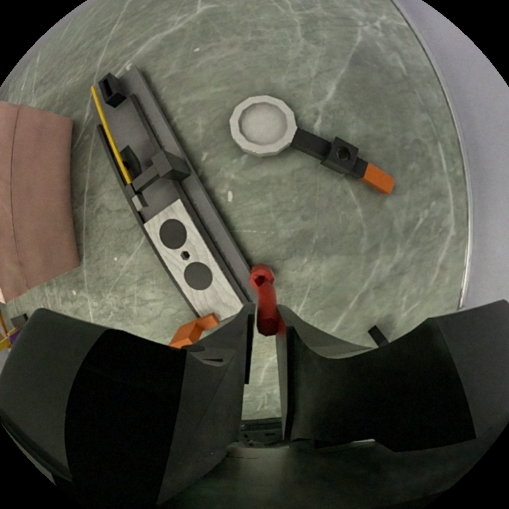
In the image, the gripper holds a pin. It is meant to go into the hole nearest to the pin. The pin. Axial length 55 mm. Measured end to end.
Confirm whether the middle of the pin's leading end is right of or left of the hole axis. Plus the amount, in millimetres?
Right, 4 mm

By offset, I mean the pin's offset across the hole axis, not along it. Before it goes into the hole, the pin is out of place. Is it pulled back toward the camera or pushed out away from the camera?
Pushed out

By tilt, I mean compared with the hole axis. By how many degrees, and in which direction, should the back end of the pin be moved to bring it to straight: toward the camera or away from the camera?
3°, toward the camera
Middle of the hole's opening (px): (261, 280)
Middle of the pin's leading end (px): (266, 283)
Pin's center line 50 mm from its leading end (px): (268, 322)
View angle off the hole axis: 21 degrees
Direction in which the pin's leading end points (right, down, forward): [0.03, -0.29, 0.96]
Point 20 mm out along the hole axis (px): (261, 291)
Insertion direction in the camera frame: [0.04, -0.24, 0.97]
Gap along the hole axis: 1 mm
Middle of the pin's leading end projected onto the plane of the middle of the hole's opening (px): (266, 282)
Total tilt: 3 degrees
